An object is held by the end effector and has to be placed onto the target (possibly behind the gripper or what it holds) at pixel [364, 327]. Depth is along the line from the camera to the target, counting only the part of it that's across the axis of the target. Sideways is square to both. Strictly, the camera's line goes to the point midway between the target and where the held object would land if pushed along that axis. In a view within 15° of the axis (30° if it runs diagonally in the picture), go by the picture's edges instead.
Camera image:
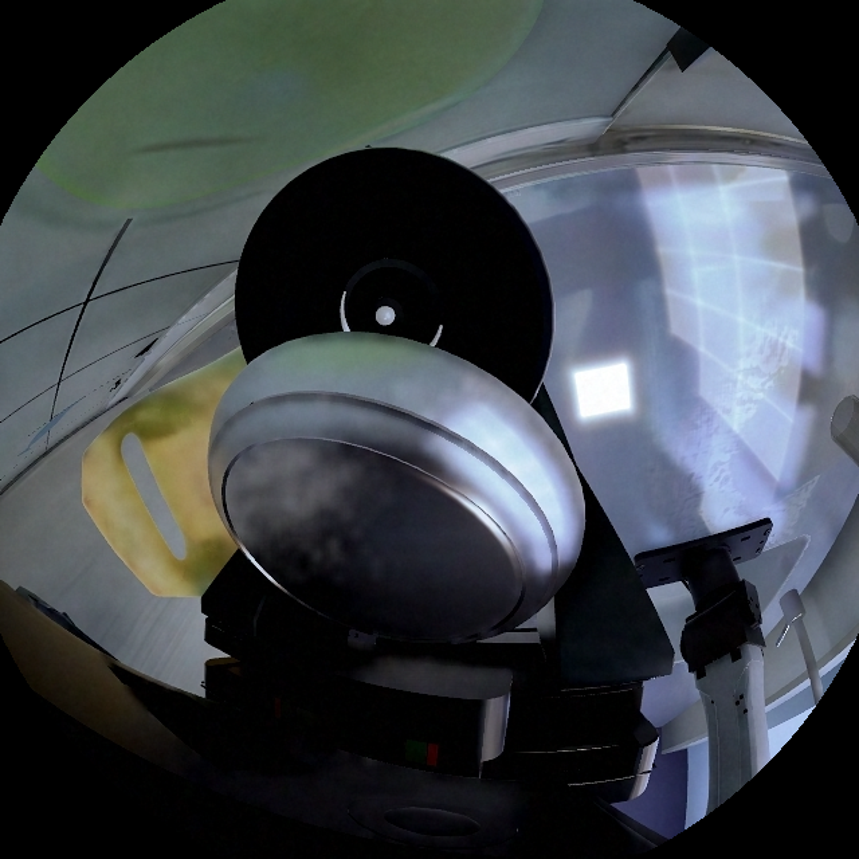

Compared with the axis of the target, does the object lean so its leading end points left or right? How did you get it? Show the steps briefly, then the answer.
Leading end at (376, 529)
10 mm back along its center line: (355, 579)
If it were straight, that would be at (353, 578)
The difference has a component of 1.8 px right
At about 6.89 px/mm, that's 1.8 / 6.89 = 0.3 mm
Its rear end leans asin(0.3 / 10) = 2° that way, so its leading end points left
Answer: Left

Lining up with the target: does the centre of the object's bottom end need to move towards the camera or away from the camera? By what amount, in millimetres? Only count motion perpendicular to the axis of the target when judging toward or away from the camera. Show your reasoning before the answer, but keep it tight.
Leading end at (376, 529), target at (364, 327)
Gap along the axis ≈ 17.6 mm
Pushed straight on, it lands at (408, 465)
Its miss has a component of 81.5 px away from the camera
Scale that way ≈ 4.61 px/mm
Offset = 81.5 / 4.61 = 17.7 mm
Answer: Towards, 17.7 mm

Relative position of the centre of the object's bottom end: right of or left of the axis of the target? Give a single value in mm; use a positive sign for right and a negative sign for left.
+21.9

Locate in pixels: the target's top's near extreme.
(481, 173)

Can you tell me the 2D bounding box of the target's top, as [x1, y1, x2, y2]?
[232, 143, 555, 475]

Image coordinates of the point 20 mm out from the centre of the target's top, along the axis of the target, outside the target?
(295, 370)

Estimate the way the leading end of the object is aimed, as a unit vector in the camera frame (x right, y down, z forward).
[0.20, -0.51, 0.84]
